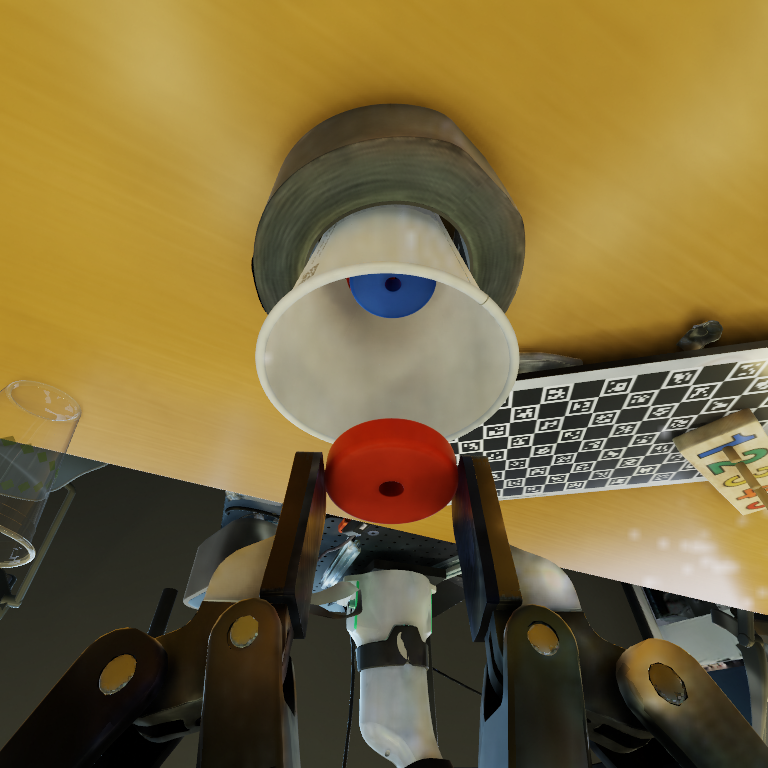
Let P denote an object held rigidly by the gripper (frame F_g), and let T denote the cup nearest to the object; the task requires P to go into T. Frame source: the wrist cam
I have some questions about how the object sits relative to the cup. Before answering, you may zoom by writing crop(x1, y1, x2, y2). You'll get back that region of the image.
crop(170, 130, 610, 570)
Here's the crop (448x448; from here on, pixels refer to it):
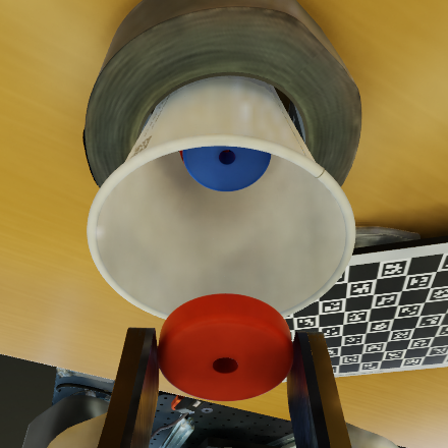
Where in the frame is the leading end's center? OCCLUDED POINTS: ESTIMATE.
(225, 337)
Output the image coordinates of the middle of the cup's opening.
(222, 254)
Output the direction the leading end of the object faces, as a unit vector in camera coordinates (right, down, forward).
[0.01, -0.63, 0.78]
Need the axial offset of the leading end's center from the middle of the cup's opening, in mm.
32.7 mm
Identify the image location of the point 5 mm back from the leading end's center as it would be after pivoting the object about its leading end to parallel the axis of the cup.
(225, 352)
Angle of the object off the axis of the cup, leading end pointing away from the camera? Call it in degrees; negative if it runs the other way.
7
